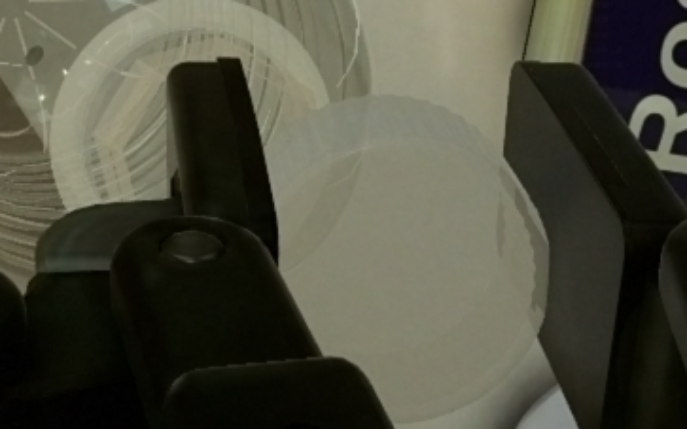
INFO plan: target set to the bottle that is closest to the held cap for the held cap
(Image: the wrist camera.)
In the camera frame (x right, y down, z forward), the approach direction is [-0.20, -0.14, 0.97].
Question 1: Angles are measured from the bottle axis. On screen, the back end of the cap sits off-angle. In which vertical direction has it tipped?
Down
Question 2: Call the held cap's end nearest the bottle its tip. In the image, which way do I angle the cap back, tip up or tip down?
Tip down
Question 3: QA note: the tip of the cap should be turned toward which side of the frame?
Left
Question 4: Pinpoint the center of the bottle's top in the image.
[221, 161]
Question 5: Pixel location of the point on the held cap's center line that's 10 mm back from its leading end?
[392, 272]
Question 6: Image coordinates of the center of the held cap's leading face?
[376, 234]
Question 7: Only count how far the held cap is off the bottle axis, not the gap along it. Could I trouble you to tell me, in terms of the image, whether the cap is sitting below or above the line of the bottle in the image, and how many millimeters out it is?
Below, 5.8 mm
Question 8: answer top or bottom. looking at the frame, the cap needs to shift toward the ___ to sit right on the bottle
top
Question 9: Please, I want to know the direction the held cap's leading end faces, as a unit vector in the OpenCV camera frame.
[-0.02, -0.26, 0.96]
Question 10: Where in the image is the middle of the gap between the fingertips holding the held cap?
[368, 155]
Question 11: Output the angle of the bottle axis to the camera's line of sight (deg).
17°
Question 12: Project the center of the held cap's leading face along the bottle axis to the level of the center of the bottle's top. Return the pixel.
[340, 210]
